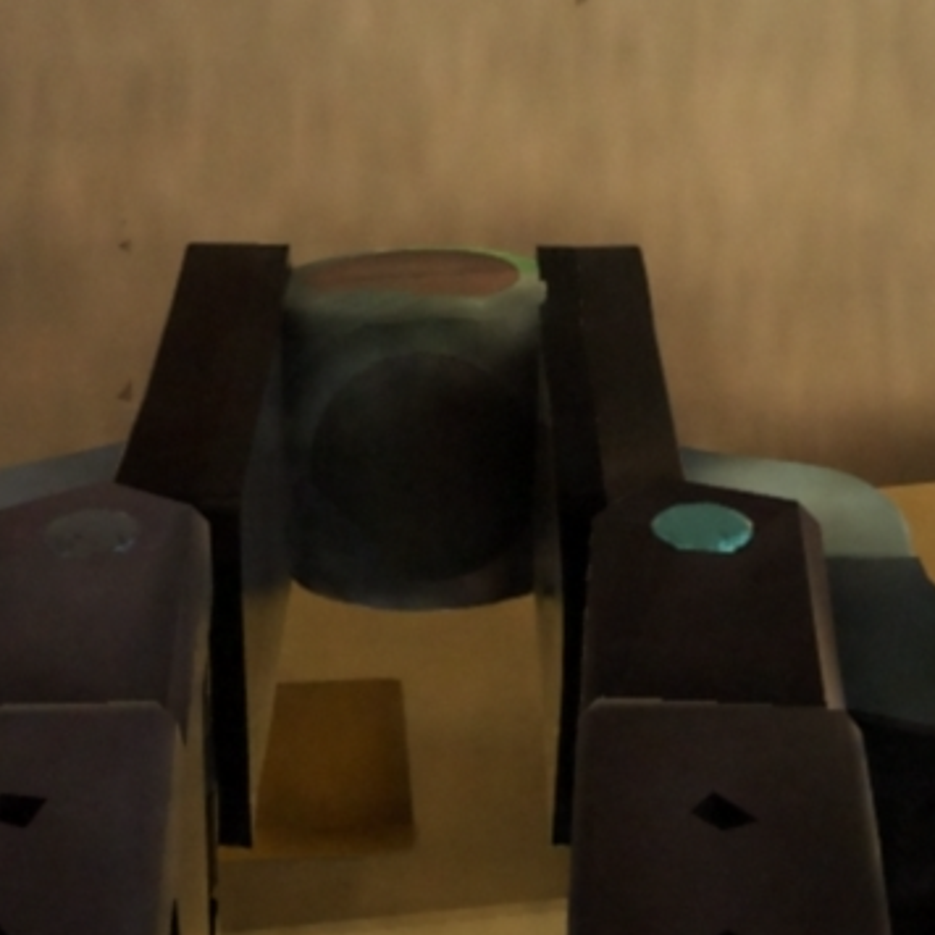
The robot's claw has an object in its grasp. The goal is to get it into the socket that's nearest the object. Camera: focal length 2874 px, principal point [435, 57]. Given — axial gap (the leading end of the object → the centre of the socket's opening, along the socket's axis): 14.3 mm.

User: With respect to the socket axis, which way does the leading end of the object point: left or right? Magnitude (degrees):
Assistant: 0°
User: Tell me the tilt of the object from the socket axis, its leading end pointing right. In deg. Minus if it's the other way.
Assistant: 0
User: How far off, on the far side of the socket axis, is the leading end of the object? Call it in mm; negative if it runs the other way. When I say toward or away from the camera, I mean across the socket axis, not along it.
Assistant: -3.2
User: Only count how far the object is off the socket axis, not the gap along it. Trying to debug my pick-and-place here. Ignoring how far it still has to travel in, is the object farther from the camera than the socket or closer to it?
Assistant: Closer
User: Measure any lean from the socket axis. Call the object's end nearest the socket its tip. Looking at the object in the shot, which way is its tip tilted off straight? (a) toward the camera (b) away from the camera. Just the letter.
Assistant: a
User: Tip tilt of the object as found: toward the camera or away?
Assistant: As found, the tip is tilted 5° toward the camera.
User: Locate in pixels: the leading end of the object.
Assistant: [430, 564]
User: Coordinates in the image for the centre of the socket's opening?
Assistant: [241, 766]
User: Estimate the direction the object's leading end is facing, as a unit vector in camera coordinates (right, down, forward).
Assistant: [0.09, 0.98, 0.18]
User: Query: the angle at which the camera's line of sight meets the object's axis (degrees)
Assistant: 70°
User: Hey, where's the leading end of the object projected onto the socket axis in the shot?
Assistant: [218, 568]
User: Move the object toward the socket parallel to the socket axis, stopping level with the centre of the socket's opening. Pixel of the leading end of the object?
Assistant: [450, 765]
